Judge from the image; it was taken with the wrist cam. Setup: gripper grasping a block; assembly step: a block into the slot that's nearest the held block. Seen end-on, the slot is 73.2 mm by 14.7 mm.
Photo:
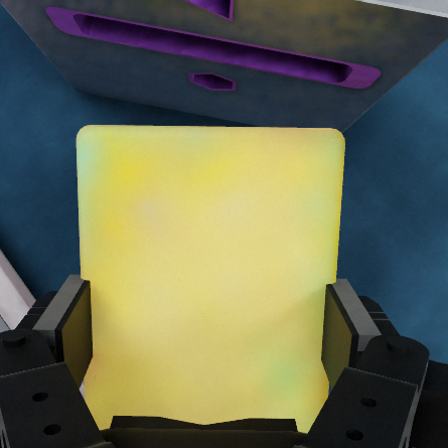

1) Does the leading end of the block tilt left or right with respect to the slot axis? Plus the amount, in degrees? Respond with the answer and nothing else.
10° left
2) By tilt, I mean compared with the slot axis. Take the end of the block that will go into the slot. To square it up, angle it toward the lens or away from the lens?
Away from the lens
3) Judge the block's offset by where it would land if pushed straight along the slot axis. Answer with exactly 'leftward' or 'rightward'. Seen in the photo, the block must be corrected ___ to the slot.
leftward
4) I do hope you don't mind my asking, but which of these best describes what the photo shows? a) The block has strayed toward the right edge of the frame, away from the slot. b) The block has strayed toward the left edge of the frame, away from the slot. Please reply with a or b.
a
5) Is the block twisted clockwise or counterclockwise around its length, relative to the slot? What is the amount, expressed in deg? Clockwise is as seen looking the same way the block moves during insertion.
1° clockwise
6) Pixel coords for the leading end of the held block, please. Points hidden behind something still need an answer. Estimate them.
[211, 125]
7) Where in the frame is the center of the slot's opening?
[212, 49]
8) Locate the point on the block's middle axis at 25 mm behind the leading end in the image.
[209, 219]
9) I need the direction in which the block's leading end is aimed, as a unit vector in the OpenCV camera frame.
[0.02, -0.97, -0.23]
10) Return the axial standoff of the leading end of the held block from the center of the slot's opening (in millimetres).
19.7
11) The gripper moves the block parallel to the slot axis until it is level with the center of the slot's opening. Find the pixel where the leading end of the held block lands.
[225, 52]
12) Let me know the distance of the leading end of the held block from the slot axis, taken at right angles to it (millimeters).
3.4
